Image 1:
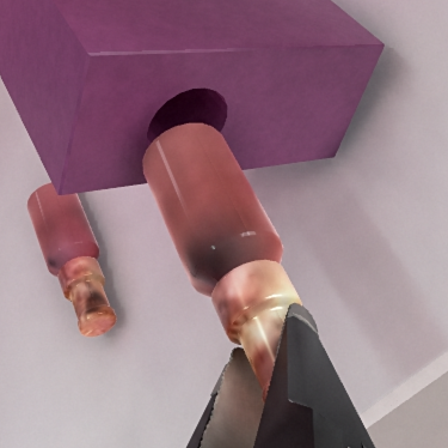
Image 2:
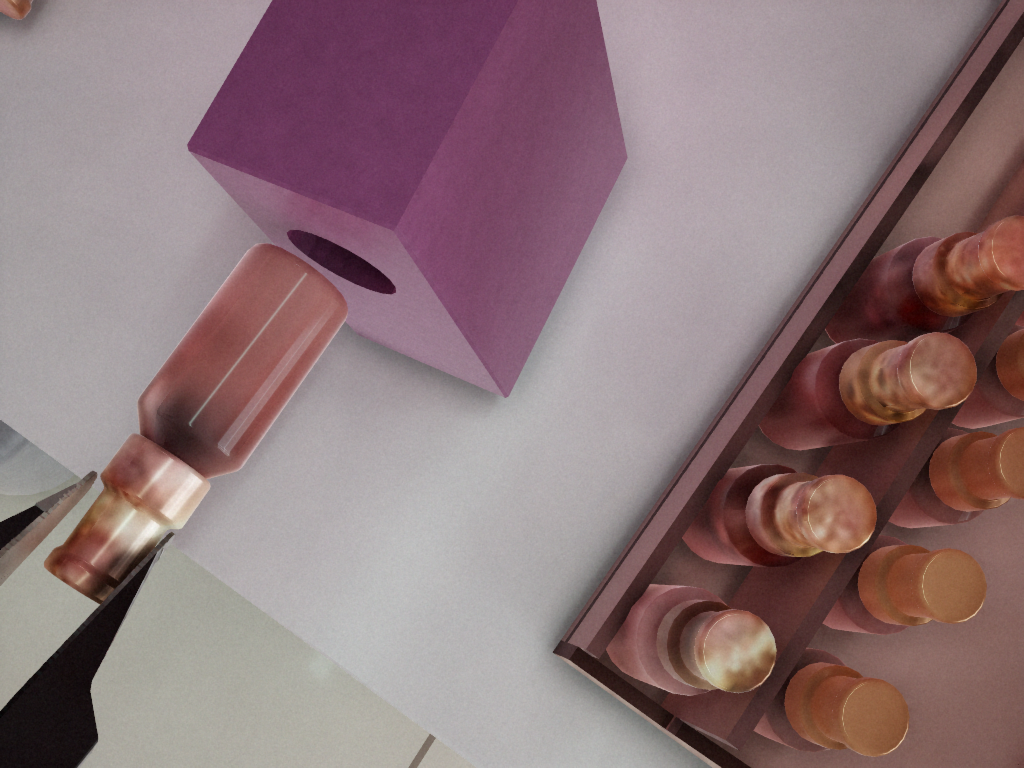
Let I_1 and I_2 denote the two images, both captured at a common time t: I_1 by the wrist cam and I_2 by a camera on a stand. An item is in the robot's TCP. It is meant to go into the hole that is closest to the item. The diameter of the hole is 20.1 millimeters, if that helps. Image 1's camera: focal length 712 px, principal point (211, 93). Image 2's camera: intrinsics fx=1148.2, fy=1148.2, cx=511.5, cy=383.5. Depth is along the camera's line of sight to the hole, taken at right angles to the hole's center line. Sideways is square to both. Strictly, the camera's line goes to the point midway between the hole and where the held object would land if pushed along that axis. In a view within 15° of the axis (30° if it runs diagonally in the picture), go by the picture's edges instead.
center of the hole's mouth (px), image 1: (188, 124)
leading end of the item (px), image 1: (181, 150)
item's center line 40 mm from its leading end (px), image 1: (255, 304)
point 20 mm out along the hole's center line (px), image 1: (231, 183)
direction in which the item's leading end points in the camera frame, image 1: [-0.36, -0.63, 0.68]
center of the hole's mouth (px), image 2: (341, 262)
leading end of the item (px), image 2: (304, 274)
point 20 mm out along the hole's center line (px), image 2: (283, 369)
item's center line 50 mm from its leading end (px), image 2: (113, 538)
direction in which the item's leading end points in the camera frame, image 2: [0.52, -0.81, 0.26]
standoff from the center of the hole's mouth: 5.1 mm
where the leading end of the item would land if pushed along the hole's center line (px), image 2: (319, 247)
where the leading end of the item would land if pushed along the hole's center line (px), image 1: (171, 136)
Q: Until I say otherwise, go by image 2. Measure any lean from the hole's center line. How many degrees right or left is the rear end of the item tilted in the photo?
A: 7° left.
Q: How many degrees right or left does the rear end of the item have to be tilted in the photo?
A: 7° right.
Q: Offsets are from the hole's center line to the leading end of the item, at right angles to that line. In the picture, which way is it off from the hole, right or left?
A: left
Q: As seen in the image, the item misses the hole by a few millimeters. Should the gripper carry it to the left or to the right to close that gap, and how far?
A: To the right, 4.3 mm
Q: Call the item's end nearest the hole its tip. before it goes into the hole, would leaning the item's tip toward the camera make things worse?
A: no
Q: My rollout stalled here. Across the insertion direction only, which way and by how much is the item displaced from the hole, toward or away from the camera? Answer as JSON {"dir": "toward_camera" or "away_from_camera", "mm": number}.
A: {"dir": "toward_camera", "mm": 1.7}
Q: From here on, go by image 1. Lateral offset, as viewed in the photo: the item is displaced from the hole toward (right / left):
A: Left
